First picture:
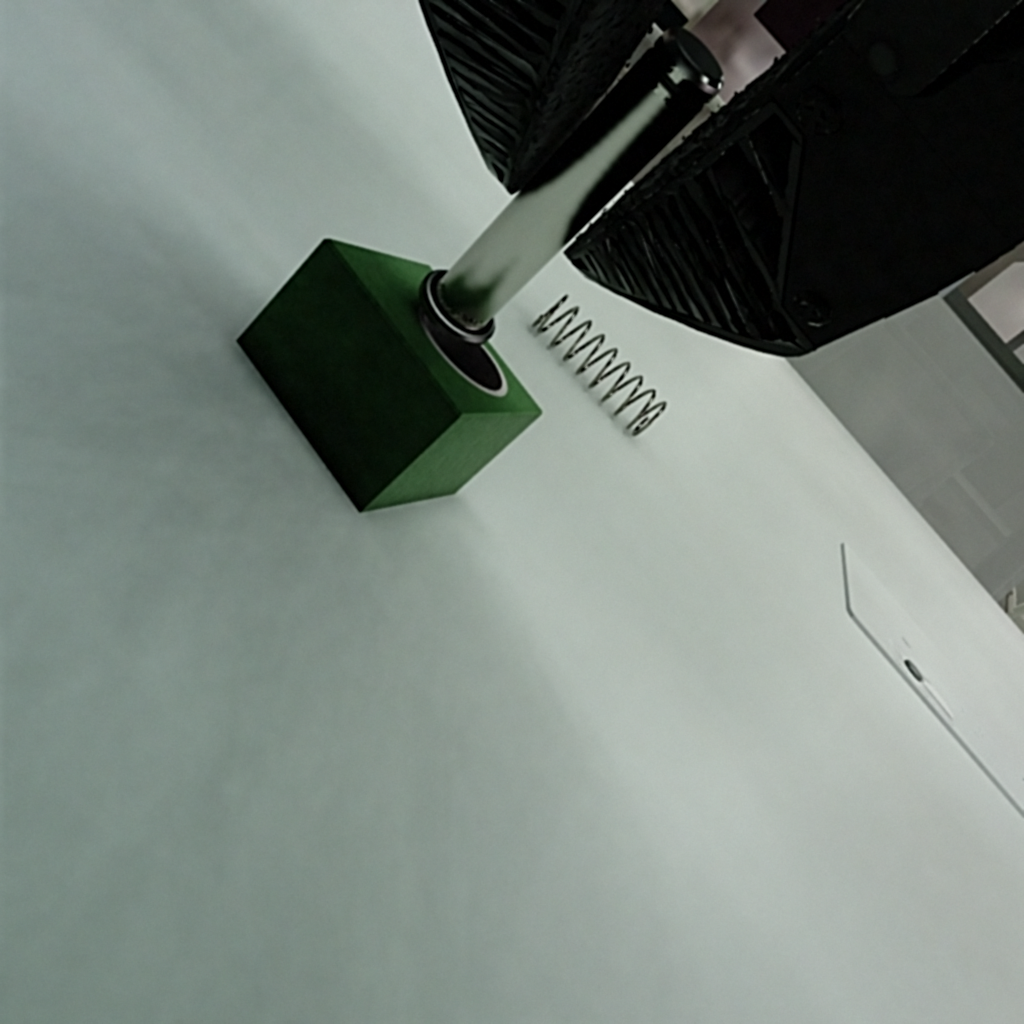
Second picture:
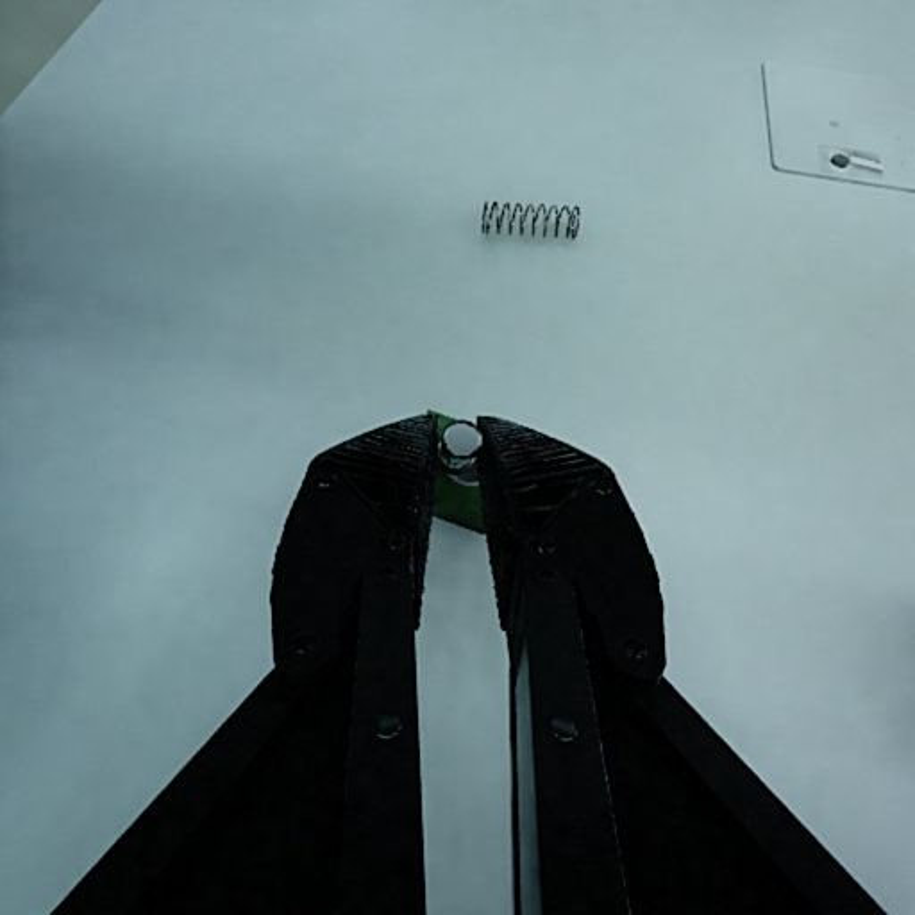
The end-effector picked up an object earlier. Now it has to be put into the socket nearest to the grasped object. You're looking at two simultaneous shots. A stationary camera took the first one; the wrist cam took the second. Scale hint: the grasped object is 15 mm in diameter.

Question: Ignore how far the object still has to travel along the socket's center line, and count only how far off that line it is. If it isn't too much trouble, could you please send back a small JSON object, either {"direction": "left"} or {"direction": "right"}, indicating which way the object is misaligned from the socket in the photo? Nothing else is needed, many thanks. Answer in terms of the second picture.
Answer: {"direction": "left"}
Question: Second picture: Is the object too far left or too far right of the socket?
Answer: left
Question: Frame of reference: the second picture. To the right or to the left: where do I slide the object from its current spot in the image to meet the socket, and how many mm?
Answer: To the right, 6 mm
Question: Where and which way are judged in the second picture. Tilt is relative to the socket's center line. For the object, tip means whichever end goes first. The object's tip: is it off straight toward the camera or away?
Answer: Away, by 19.3°.
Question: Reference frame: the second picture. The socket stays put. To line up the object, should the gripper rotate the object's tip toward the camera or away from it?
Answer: Rotate the tip 19.3° toward the camera.
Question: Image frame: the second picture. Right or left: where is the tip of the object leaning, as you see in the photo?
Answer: left
